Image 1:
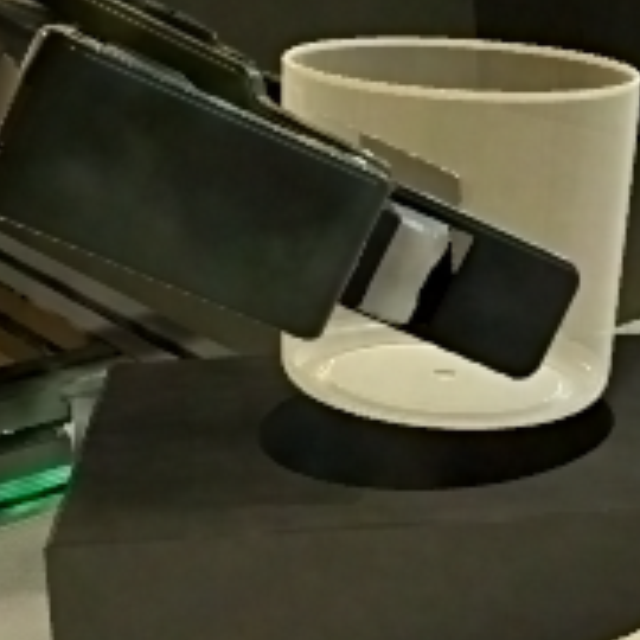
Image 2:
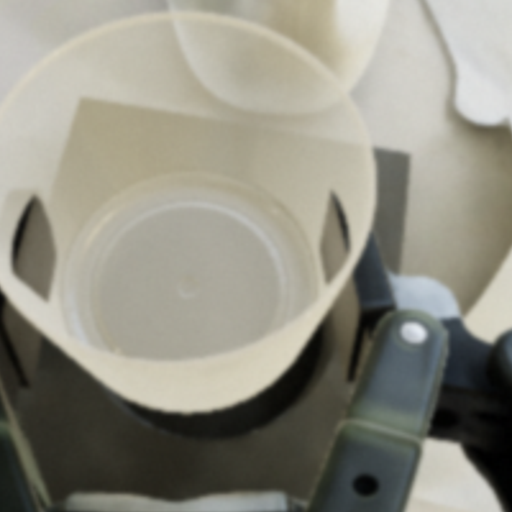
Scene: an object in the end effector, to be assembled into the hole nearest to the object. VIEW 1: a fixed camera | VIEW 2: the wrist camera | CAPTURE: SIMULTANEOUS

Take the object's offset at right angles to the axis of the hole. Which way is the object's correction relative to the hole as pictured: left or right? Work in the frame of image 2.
Right

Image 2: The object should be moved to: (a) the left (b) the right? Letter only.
b

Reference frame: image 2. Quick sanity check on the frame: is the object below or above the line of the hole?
Above

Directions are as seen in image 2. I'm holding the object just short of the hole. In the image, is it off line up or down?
up

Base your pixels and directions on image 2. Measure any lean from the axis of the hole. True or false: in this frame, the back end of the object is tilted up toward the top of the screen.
True
